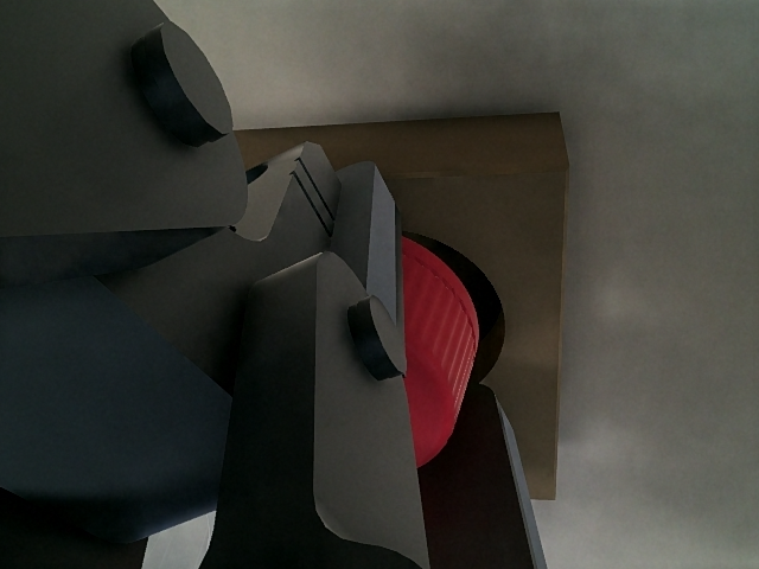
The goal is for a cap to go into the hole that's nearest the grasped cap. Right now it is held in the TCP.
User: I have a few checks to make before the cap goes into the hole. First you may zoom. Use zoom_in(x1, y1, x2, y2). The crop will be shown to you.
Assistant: zoom_in(150, 10, 620, 480)
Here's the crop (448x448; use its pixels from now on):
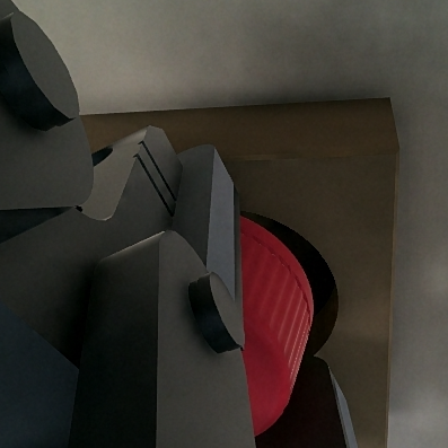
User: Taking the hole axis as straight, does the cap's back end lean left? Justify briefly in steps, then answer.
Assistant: Leading end at [209, 295]
10 mm back along its center line: [187, 342]
If it were straight, that would be at [198, 343]
The difference has a component of 10.6 px left
At about 7.79 px/mm, that's 10.6 / 7.79 = 1.4 mm
Its back end leans asin(1.4 / 10) = 8° that way, so its leading end points right
=> yes
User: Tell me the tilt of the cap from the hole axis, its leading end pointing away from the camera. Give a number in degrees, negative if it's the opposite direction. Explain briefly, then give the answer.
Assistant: If it were straight, the cap would be seen about 39° from end-on
It's seen about 42° from end-on
Its back end leans 42 - 39 = 3° away from the camera, so its leading end points toward the camera
=> -3
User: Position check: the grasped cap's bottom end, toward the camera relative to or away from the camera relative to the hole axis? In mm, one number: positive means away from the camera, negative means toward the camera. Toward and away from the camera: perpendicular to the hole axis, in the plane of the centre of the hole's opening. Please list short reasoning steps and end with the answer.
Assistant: Leading end at [209, 295], hole at [228, 302]
Gap along the axis ≈ 4.5 mm
Pushed straight in, it lands at [213, 276]
Its miss has a component of 23.1 px toward the camera
Scale that way ≈ 5.33 px/mm
Offset = 23.1 / 5.33 = 4.3 mm
=> -4.3
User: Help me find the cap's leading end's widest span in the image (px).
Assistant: 210 px
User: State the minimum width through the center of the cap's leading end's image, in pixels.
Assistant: 157 px
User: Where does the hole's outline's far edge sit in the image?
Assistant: [211, 378]
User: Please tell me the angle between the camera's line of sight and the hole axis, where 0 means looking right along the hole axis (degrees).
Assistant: 39 degrees
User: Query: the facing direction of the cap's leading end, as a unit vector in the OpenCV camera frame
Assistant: [0.26, -0.57, 0.78]
